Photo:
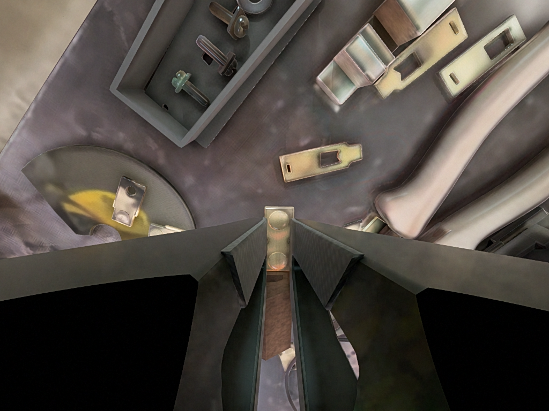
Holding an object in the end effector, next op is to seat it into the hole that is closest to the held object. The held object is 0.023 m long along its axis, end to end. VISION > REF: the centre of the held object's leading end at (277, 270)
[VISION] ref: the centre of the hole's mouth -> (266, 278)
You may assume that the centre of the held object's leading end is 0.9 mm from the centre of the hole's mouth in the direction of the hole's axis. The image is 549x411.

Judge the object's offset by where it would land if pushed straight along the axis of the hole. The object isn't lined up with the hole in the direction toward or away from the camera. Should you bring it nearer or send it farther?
Nearer

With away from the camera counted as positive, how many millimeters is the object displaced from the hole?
3.4 mm

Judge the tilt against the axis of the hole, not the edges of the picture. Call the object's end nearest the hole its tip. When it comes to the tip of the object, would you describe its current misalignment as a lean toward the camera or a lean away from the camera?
Toward

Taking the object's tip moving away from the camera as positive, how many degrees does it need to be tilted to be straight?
4°

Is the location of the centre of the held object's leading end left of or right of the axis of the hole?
right

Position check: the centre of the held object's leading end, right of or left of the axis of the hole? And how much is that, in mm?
right, 3.8 mm

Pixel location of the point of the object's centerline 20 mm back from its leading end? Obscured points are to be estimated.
(279, 217)

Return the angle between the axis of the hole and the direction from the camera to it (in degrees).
52°

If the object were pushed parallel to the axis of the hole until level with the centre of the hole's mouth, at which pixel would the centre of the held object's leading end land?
(277, 272)

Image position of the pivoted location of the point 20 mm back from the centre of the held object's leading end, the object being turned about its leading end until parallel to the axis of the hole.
(278, 218)

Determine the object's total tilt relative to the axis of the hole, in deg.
4°
